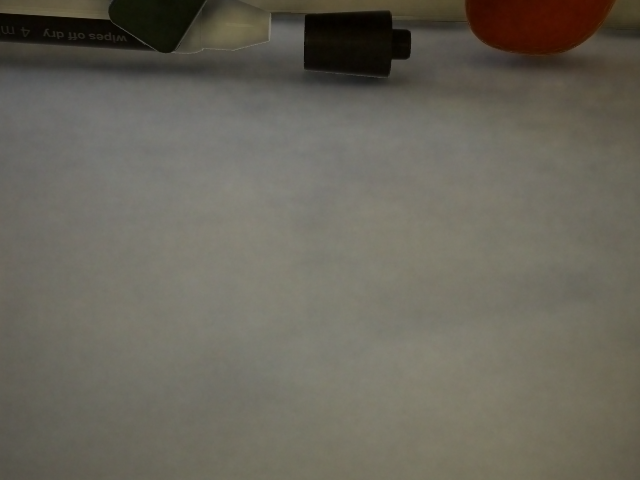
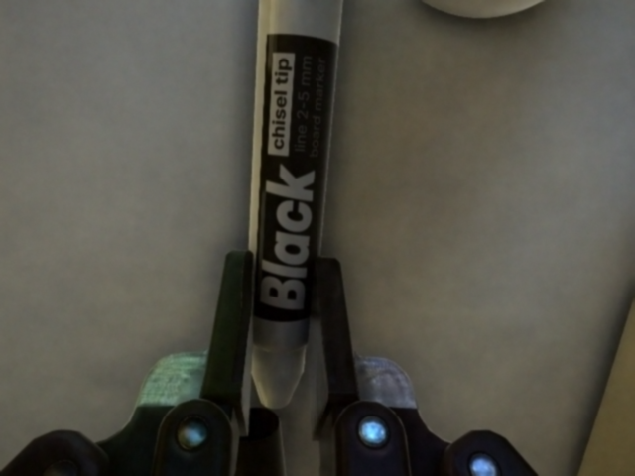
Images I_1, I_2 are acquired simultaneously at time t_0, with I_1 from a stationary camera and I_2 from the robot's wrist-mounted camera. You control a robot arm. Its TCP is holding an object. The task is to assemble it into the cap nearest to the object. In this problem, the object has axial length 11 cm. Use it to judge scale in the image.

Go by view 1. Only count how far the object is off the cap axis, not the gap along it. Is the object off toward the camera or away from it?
away

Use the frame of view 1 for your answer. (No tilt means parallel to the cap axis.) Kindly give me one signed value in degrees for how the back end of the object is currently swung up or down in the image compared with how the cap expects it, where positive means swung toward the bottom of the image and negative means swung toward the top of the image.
-2°

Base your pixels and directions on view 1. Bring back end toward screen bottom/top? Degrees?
Toward screen bottom, 2°

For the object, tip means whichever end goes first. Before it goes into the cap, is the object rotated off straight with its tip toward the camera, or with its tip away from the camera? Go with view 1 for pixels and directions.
It's rotated with its tip toward the camera.

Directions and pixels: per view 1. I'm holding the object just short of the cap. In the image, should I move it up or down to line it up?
down
